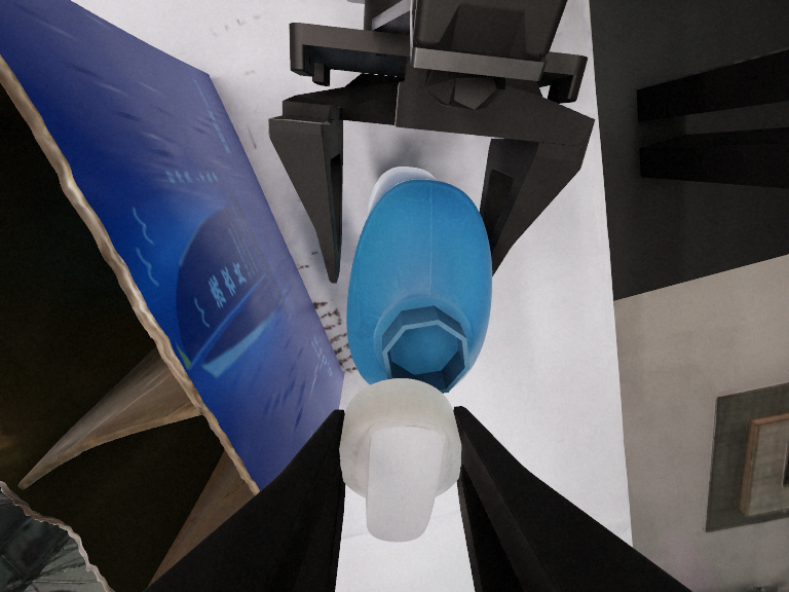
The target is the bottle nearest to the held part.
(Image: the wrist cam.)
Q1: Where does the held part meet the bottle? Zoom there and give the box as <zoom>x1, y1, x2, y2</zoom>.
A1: <zoom>260, 310, 520, 570</zoom>
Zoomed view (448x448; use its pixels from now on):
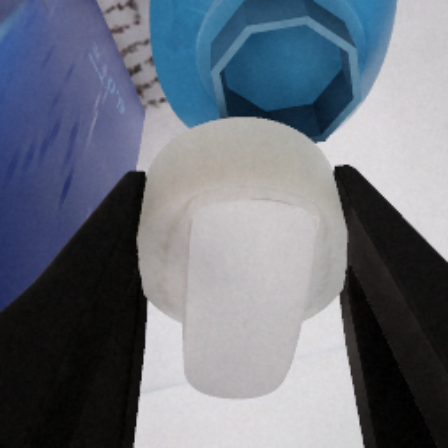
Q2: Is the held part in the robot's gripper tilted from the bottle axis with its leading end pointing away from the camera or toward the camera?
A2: toward
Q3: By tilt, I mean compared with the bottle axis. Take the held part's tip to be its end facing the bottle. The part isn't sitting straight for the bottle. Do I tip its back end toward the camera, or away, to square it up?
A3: Toward
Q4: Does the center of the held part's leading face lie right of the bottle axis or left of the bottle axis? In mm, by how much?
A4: 10 mm left
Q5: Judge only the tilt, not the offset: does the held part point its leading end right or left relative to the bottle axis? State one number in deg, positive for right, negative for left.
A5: 1
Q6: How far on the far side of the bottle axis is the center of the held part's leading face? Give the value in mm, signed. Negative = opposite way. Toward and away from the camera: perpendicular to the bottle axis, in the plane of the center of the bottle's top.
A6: 14
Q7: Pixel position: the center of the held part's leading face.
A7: (239, 192)
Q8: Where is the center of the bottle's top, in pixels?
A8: (287, 86)
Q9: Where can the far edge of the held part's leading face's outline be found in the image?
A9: (250, 259)
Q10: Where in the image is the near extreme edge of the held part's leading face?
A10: (227, 116)
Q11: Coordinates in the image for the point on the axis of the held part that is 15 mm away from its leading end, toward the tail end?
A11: (243, 270)
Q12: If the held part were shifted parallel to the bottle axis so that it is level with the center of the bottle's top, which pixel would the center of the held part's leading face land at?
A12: (237, 159)
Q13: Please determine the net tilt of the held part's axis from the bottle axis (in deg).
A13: 5
